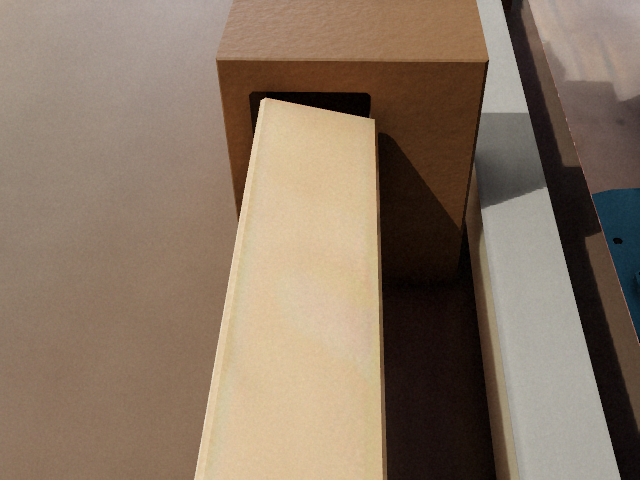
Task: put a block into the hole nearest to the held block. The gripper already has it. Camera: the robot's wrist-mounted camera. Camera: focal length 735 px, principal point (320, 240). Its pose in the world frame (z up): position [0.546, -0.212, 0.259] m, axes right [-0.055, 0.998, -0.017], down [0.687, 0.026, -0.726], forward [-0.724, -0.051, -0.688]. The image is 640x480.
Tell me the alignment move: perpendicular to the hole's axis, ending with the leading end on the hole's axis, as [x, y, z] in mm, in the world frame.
[0.0, 0.7, 2.1]
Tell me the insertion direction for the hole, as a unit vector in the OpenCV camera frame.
[0.05, -0.69, 0.72]
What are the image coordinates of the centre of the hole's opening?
(311, 143)
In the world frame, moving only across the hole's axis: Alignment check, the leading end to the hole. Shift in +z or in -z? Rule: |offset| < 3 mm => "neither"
neither
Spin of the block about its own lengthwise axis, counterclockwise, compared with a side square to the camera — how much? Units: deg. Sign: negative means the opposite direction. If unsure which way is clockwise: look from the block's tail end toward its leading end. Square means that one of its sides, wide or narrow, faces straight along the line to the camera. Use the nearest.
-8
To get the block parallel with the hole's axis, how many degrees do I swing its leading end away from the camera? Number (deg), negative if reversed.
1
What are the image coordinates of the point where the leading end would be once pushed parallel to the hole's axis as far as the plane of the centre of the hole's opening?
(309, 148)
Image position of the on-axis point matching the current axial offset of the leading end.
(310, 148)
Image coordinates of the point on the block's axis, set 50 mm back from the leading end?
(298, 278)
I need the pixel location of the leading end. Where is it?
(308, 153)
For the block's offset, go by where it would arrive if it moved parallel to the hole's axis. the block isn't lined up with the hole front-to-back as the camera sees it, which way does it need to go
forward, toward the camera
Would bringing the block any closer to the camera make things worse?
No
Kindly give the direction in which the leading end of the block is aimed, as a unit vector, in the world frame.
[-1.00, -0.01, 0.02]
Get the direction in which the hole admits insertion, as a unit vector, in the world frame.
[-1.00, 0.00, 0.00]
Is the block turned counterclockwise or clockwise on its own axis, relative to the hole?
Clockwise
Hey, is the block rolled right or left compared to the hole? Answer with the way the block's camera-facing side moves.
Right
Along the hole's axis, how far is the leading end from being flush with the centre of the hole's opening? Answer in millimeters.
2.6 mm
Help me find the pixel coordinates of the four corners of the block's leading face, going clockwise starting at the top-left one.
(261, 95), (378, 118), (350, 205), (245, 186)
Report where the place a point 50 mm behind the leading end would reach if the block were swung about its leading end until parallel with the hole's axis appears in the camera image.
(295, 275)
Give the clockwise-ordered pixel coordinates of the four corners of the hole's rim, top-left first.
(248, 91), (371, 92), (368, 189), (258, 187)
